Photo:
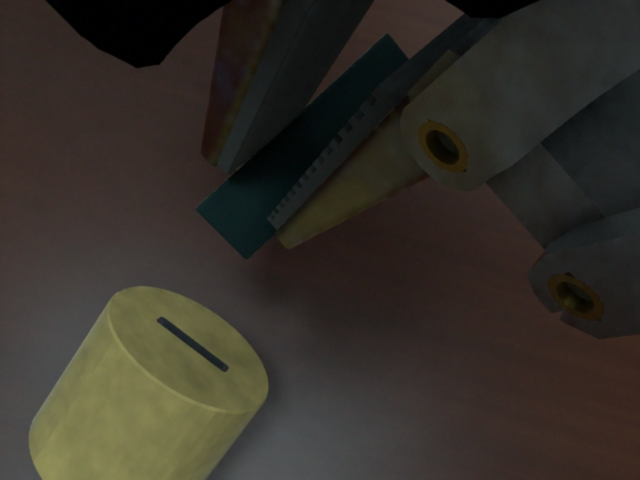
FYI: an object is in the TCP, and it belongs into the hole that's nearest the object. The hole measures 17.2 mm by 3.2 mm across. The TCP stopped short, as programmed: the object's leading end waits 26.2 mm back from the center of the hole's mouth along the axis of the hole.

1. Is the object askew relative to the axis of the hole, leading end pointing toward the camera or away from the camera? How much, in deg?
toward, 8 degrees

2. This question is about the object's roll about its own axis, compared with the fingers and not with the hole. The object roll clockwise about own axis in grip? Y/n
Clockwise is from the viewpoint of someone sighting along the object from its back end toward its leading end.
no

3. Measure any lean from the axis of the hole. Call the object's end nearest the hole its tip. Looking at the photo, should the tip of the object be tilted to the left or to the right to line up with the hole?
To the right.

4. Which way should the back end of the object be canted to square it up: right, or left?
It should be canted left.

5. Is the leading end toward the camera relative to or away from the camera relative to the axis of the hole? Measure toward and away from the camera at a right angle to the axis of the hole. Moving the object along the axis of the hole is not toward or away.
toward

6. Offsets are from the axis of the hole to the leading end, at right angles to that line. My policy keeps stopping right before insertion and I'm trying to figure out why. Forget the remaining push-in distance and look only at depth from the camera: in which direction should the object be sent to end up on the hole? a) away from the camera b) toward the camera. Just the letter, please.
a

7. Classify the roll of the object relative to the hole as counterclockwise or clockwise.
counterclockwise

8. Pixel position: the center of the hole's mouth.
[192, 344]

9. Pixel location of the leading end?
[220, 234]

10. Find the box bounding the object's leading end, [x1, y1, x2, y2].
[194, 207, 246, 261]

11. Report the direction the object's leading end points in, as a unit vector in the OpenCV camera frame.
[-0.74, 0.66, 0.09]

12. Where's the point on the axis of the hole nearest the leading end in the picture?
[255, 254]

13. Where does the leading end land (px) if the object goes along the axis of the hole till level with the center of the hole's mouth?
[158, 327]
